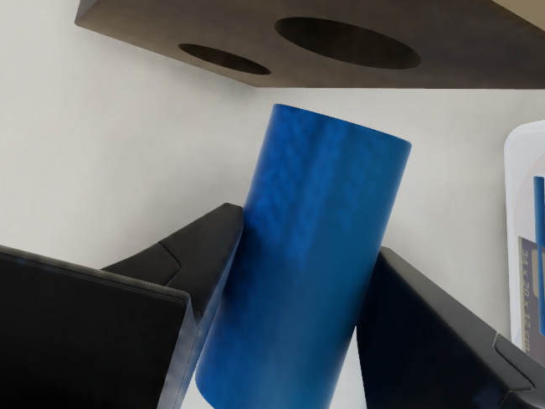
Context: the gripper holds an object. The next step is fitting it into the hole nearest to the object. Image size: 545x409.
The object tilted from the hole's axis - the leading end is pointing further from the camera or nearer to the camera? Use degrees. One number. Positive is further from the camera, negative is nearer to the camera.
-3.4

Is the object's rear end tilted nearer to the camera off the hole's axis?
No

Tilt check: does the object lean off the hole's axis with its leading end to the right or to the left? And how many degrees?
Right, 1.3°

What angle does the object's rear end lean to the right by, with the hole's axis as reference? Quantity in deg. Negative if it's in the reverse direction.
-1.3

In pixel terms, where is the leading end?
[342, 123]

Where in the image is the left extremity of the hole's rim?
[274, 27]

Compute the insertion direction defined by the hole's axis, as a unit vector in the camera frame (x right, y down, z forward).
[0.26, -0.96, -0.02]

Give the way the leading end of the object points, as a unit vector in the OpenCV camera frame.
[0.28, -0.96, -0.08]

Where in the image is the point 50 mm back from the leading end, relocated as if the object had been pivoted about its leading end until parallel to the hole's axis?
[277, 357]

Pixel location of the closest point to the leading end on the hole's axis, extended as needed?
[326, 118]
